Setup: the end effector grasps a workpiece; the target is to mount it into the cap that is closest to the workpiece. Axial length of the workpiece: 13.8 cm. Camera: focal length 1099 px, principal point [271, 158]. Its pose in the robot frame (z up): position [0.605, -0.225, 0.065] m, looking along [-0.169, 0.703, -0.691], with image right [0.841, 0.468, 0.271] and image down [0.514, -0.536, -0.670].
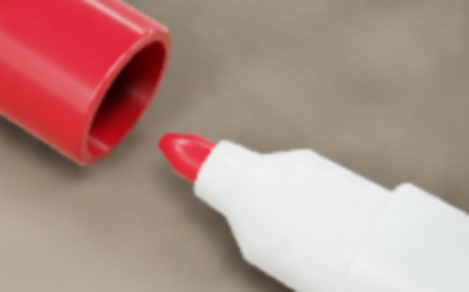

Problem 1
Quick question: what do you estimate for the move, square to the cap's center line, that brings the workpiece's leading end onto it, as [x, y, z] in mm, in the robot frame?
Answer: [0.0, 0.4, 2.1]
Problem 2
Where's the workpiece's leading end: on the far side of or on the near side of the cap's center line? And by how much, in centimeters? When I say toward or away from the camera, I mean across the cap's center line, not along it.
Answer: 0.13 cm to the far side
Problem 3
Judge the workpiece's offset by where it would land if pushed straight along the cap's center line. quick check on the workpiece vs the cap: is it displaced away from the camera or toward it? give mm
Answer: away from the camera, 1.3 mm
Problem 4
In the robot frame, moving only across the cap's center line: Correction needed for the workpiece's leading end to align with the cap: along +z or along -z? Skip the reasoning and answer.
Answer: +z
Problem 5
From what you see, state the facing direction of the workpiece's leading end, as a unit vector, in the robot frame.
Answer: [-1.00, 0.01, -0.07]
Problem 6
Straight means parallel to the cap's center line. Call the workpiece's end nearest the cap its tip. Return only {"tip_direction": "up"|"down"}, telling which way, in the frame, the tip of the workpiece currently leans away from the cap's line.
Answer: {"tip_direction": "down"}
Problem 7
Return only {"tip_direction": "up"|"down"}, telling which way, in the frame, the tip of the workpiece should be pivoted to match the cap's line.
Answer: {"tip_direction": "up"}
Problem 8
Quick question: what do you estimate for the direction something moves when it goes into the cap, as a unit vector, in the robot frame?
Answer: [-1.00, 0.00, 0.00]
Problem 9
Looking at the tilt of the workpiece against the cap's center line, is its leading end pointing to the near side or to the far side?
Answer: far side
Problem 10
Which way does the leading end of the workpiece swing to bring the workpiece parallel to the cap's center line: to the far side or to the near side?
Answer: near side
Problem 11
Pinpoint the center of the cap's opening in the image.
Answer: [127, 98]
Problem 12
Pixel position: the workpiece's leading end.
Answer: [162, 140]
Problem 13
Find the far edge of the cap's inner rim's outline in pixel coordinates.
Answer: [143, 109]
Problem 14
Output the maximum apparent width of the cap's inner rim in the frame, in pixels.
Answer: 133
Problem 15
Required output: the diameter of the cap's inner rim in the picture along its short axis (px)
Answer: 41
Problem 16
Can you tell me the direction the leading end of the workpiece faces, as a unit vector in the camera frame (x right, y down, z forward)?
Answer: [-0.85, -0.47, 0.22]
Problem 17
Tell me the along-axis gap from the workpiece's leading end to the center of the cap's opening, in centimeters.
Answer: 0.52
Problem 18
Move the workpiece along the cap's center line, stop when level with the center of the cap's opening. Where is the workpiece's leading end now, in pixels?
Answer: [121, 114]
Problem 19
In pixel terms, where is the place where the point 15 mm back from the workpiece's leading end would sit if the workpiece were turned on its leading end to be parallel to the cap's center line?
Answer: [284, 215]
